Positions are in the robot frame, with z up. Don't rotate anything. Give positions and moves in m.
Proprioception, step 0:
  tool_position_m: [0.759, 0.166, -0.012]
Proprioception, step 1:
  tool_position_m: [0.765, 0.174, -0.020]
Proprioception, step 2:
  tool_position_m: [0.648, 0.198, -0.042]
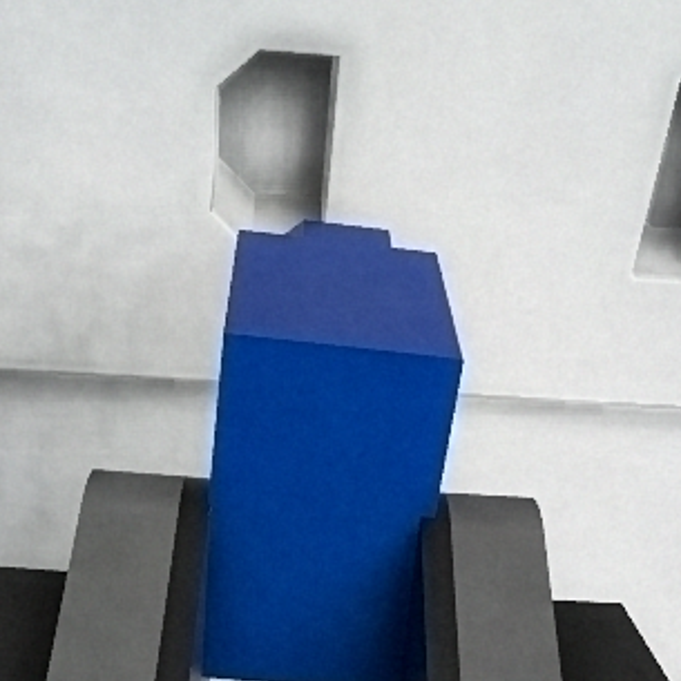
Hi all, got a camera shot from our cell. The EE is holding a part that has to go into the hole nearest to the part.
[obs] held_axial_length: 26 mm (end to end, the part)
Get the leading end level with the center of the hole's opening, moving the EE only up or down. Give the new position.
[0.648, 0.198, -0.069]
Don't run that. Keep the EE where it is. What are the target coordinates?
[0.648, 0.198, -0.042]
